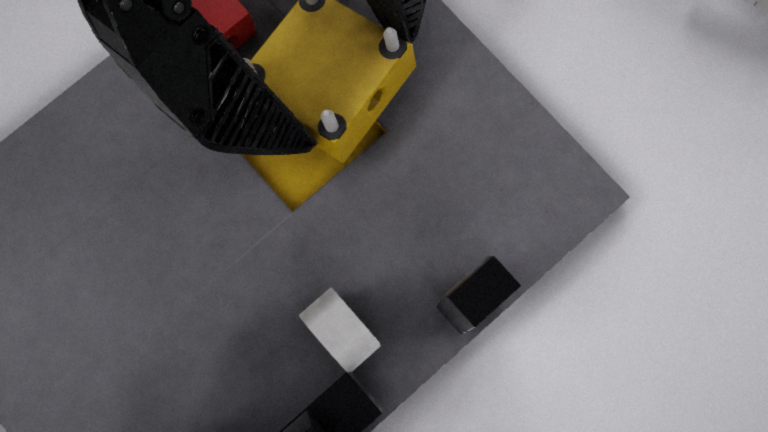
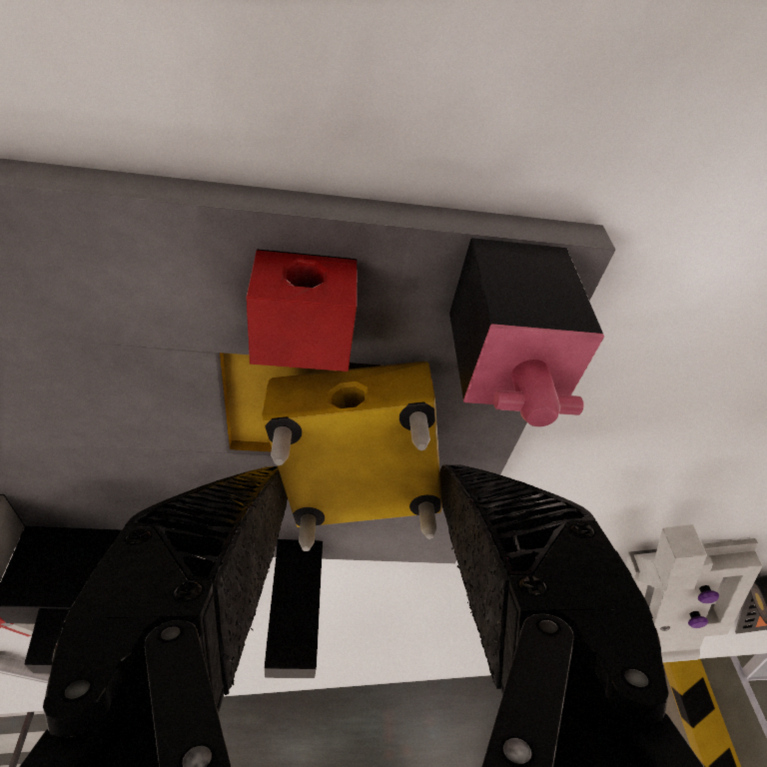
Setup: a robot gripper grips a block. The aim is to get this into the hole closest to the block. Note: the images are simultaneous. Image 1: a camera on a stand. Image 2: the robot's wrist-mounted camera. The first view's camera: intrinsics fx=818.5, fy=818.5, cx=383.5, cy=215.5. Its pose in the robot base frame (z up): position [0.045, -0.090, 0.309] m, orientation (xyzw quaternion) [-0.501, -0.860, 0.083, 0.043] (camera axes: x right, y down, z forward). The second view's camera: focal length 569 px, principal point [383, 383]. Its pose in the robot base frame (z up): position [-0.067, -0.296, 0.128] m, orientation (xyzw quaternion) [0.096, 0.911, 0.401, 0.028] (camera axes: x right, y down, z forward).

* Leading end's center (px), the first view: [331, 85]
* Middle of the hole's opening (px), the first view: [299, 125]
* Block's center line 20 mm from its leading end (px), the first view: [321, 60]
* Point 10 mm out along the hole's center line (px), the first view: [296, 117]
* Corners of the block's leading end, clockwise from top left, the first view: [319, 11], [416, 68], [344, 164], [247, 103]
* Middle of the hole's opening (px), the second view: [300, 413]
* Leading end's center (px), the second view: [358, 426]
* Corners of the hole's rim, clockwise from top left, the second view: [216, 353], [385, 366], [366, 460], [227, 453]
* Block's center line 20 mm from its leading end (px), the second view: [359, 473]
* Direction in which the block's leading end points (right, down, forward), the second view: [-0.04, -0.62, 0.79]
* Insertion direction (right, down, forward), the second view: [-0.03, -0.74, 0.68]
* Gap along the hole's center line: 5.4 mm
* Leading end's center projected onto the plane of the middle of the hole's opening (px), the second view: [358, 412]
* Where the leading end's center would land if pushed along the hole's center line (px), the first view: [332, 90]
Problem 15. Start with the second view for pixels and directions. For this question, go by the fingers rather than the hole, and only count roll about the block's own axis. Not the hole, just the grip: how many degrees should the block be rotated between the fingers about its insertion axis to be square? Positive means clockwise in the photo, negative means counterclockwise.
7°
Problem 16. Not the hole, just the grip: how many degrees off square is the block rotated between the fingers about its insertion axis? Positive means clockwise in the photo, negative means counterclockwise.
-7°
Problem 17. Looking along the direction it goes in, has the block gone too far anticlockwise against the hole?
Yes
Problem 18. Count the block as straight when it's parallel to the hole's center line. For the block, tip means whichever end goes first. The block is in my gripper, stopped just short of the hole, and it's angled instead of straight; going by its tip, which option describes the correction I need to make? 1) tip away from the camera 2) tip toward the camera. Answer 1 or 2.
2
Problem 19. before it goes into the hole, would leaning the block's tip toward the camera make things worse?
no
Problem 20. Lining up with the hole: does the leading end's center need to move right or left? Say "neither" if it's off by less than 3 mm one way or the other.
Left
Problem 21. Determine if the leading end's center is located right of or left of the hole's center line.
Right
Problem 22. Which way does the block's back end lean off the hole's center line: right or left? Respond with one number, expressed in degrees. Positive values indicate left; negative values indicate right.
0
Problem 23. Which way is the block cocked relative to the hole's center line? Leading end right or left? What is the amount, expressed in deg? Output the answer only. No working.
0 degrees
